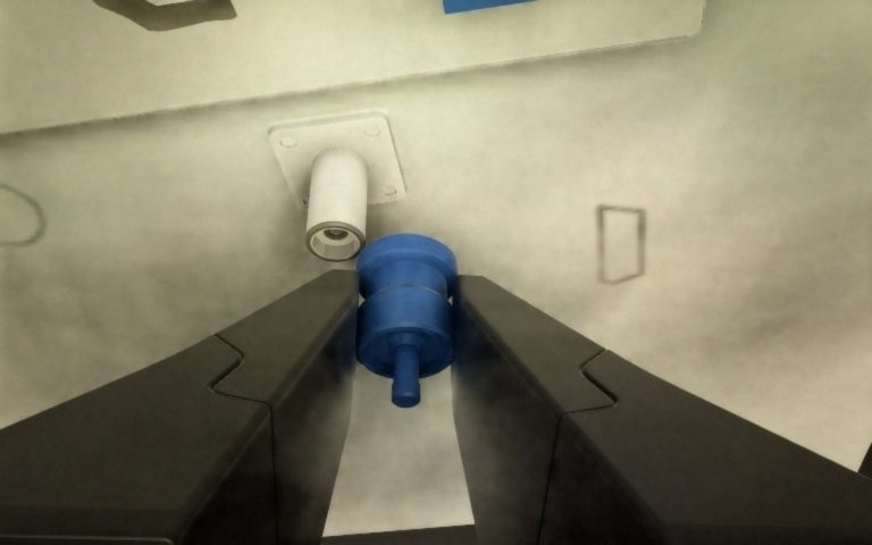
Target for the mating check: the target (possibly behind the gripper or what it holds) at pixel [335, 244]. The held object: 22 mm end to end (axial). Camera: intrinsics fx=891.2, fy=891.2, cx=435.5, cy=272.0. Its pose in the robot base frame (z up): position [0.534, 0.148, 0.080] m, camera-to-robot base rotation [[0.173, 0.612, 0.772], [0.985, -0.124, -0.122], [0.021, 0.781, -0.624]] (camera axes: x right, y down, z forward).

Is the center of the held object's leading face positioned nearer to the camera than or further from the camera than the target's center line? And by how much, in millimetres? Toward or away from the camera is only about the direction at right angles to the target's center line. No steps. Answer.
2.3 mm further

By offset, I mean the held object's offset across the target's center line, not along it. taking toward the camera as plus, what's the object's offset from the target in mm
-2.3 mm

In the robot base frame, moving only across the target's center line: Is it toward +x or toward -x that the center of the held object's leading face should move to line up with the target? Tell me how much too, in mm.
4.8 mm -x

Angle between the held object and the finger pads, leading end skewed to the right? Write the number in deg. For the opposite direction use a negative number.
-1

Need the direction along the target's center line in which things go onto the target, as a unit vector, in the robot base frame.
[0.00, 0.00, -1.00]

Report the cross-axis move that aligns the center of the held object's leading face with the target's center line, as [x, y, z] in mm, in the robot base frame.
[-4.8, -9.2, 0.0]

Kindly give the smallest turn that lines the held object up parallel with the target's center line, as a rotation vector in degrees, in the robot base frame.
[0, 0, 0]

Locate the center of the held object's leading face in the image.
(406, 265)

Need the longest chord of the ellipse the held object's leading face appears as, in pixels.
103

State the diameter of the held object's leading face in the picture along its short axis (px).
65

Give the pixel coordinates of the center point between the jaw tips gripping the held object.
(413, 295)

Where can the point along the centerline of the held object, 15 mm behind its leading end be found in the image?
(406, 353)

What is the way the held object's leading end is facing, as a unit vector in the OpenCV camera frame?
[-0.02, -0.78, 0.63]

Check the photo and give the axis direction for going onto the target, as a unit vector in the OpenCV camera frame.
[-0.02, -0.78, 0.62]

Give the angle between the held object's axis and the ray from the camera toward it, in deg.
51

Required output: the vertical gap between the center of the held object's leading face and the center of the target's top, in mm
1.4

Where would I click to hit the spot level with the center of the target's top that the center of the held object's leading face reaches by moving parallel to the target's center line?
(406, 257)

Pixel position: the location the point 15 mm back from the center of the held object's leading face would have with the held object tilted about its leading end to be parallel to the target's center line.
(406, 354)
